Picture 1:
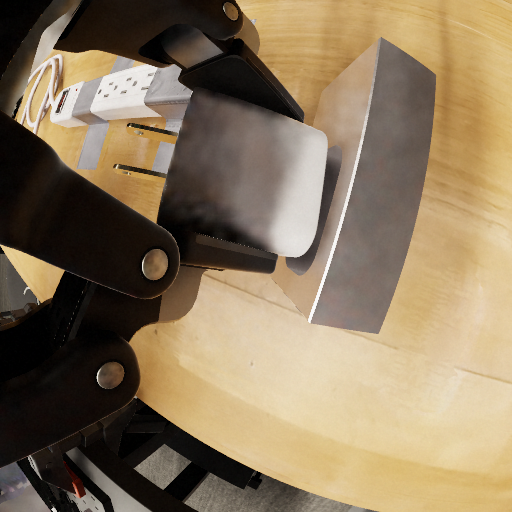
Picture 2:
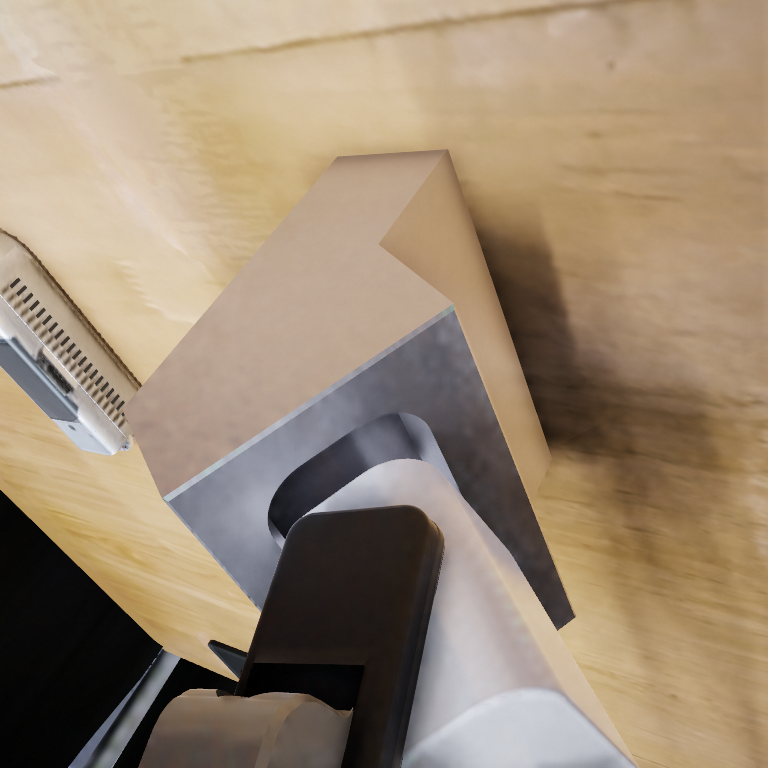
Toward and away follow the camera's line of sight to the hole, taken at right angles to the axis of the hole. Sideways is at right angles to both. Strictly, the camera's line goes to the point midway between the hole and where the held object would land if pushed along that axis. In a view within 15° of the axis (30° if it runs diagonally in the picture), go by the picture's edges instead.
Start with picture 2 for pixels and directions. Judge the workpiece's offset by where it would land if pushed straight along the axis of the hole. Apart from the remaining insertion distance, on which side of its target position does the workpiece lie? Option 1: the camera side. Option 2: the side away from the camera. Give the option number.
2
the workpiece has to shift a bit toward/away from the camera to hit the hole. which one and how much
toward, 4 mm
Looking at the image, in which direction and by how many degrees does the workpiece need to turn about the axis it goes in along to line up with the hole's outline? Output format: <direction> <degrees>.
clockwise 10.1
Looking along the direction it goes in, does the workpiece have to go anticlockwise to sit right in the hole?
No
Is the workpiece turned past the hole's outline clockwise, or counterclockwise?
counterclockwise
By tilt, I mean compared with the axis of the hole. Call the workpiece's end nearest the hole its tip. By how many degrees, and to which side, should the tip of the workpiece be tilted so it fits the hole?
9.6° to the left
